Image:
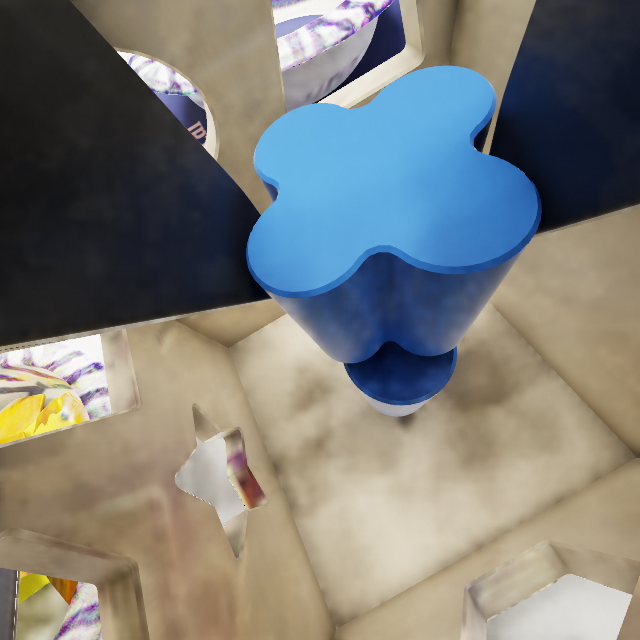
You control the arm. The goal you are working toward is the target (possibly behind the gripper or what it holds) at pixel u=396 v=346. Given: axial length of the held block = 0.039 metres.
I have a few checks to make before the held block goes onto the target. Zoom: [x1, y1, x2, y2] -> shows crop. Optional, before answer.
[120, 160, 500, 540]
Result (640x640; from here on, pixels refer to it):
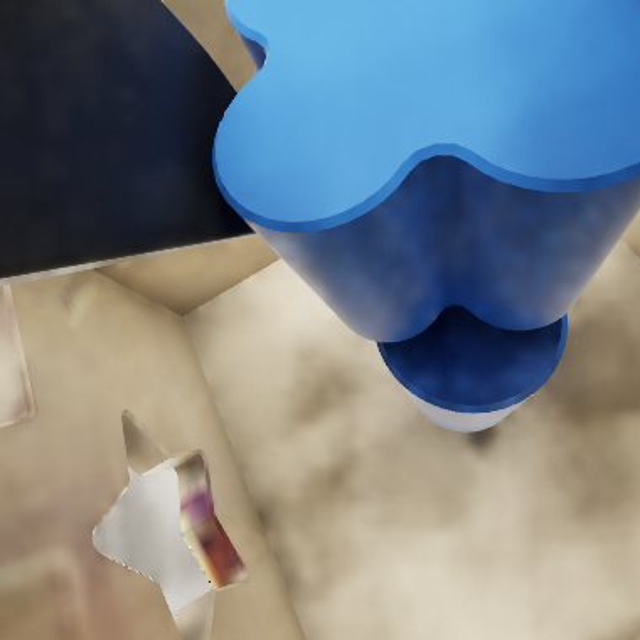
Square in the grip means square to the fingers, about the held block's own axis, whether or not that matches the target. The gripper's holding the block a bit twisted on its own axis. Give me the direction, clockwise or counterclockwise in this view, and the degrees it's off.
Clockwise, 3°
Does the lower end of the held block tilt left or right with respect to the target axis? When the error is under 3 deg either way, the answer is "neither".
neither
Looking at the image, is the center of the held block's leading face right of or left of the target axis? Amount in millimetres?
3.2 mm left
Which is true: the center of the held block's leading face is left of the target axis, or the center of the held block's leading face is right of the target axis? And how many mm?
3.2 mm left
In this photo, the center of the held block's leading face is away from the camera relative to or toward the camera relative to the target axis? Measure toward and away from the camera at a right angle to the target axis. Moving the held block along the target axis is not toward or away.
Away
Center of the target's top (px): (465, 313)
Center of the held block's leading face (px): (442, 223)
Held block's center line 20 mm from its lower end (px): (433, 150)
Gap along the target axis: 3.5 mm
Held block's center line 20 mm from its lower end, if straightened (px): (438, 148)
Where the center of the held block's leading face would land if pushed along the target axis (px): (443, 233)
